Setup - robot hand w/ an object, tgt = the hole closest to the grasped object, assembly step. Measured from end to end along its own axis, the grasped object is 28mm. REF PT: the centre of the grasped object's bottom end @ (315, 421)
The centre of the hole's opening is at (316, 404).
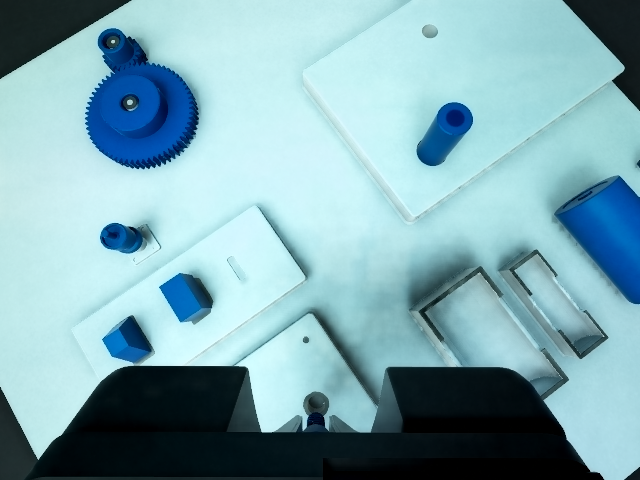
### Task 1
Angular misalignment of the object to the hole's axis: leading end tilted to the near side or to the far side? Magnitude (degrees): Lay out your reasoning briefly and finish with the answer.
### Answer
If it were straight, the object would be seen about 17° from end-on
It's seen about 20° from end-on
Its back end leans 20 - 17 = 3° to the far side, so its leading end points to the near side
Answer: 3° to the near side
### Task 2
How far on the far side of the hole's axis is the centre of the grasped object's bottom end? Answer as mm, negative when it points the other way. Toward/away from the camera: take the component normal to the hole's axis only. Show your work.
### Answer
Leading end at (315, 421), hole at (316, 404)
Gap along the axis ≈ 12.3 mm
Pushed straight in, it lands at (316, 413)
Its miss has a component of 8.0 px to the far side
Scale that way ≈ 2.13 px/mm
Offset = 8.0 / 2.13 = 3.8 mm
Answer: 3.8
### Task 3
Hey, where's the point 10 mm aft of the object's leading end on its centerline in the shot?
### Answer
(315, 429)
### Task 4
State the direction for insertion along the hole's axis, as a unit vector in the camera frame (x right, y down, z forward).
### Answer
[0.02, 0.16, 0.99]
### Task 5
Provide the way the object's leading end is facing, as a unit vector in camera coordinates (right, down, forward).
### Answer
[0.00, 0.12, 0.99]
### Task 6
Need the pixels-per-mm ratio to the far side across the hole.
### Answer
2.1
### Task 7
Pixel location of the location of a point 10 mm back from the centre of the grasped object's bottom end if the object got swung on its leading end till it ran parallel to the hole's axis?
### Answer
(315, 428)
